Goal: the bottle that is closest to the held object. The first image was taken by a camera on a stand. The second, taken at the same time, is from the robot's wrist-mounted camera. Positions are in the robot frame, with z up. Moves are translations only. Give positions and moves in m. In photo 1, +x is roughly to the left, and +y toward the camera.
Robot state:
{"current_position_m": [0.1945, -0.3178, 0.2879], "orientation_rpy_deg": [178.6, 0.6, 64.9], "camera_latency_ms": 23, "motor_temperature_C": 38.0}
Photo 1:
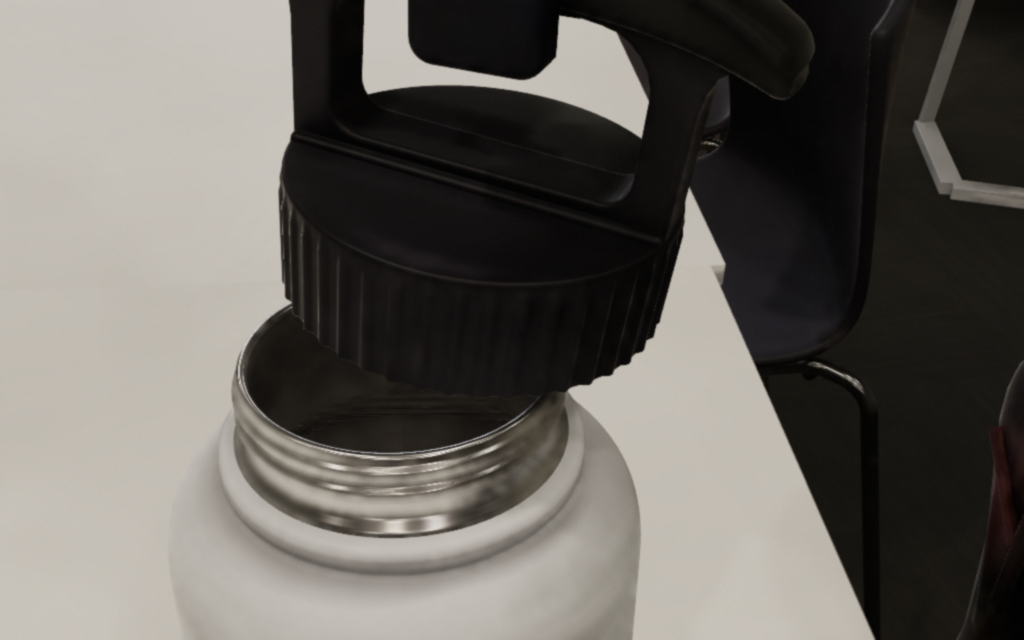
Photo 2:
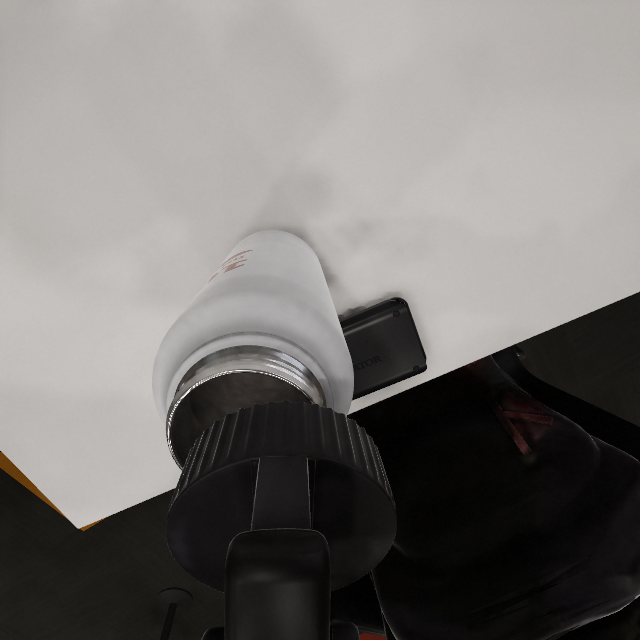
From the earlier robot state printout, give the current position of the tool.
[0.1945, -0.3178, 0.2879]
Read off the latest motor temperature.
38.0 C
